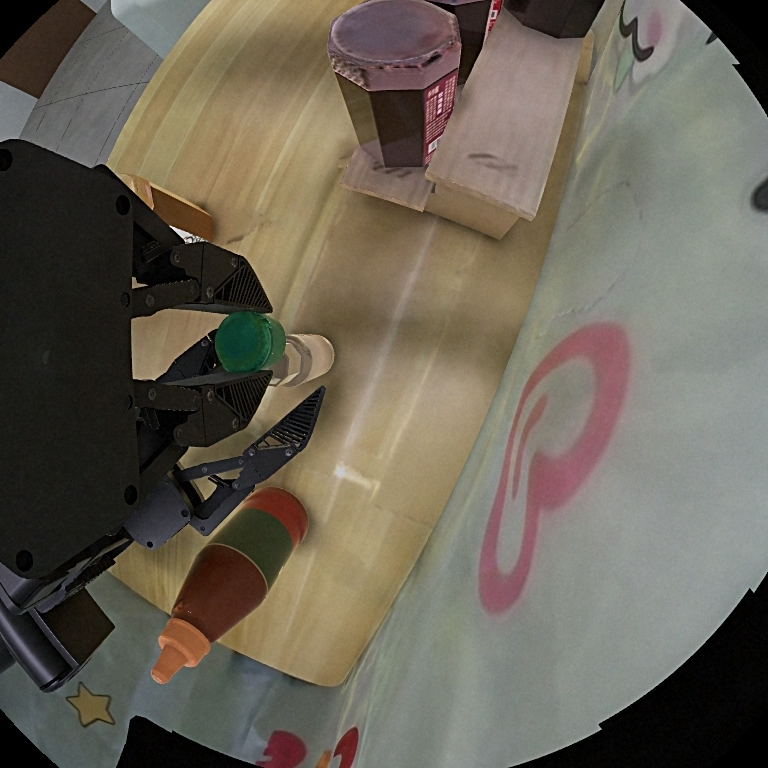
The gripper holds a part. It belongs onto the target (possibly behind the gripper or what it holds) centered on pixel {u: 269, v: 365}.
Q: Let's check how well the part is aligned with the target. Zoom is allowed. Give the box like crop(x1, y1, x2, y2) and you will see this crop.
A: crop(150, 270, 320, 440)
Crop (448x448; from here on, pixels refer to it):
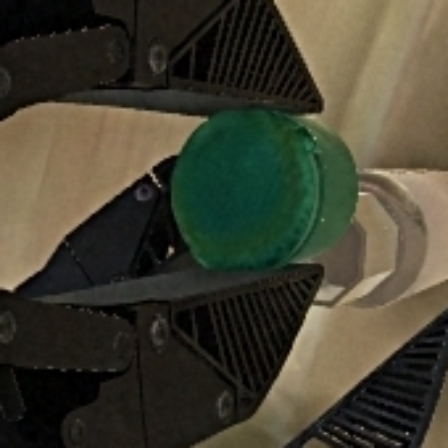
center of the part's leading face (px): (293, 188)
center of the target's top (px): (313, 250)
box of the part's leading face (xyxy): [231, 116, 359, 260]
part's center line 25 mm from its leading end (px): (240, 190)
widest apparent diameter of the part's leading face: 145 px
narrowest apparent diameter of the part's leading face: 128 px
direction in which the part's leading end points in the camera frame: [0.10, -0.13, 0.99]
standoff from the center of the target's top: 5.4 mm
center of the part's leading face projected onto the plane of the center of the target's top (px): (303, 188)
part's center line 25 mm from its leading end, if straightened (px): (241, 191)
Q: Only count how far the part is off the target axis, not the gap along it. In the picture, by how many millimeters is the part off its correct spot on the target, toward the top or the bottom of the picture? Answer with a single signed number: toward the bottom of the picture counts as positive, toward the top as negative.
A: -14.8 mm
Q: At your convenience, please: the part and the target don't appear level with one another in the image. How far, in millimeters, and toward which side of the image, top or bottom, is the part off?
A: Toward the top, 14.8 mm
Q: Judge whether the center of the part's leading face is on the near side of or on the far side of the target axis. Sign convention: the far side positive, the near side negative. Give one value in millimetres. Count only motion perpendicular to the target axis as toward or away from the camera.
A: +0.9
